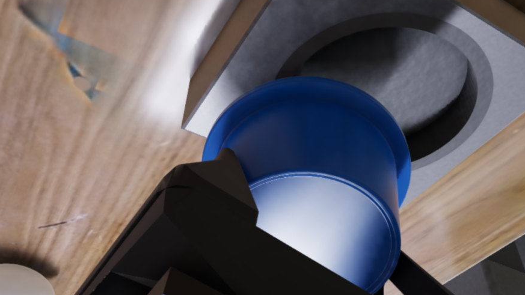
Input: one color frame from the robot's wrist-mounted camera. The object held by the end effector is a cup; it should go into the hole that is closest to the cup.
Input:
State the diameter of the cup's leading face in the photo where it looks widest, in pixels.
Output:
206 px
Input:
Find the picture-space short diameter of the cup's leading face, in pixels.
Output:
171 px
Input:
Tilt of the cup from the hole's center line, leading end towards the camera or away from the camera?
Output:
away
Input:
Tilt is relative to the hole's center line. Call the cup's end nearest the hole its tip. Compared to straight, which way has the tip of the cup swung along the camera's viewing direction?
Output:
Away from the camera
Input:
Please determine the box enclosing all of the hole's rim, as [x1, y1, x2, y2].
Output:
[284, 26, 477, 169]
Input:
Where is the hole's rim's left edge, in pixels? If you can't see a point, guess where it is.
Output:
(285, 118)
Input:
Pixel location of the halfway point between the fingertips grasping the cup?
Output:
(299, 207)
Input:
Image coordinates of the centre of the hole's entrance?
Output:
(379, 107)
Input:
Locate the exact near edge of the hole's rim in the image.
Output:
(376, 28)
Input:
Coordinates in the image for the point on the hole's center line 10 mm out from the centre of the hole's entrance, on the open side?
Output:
(382, 123)
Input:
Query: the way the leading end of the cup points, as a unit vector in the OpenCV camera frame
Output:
[0.03, -0.49, 0.87]
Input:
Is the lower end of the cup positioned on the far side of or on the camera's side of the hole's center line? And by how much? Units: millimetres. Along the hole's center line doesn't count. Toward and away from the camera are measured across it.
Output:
far side, 0.3 mm
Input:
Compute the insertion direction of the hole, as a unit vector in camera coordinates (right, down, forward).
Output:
[-0.02, -0.71, 0.71]
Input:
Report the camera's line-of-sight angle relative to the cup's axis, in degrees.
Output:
34°
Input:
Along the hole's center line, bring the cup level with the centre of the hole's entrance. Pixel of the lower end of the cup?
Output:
(303, 116)
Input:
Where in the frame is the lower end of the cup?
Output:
(305, 169)
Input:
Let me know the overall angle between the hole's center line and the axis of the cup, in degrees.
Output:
16°
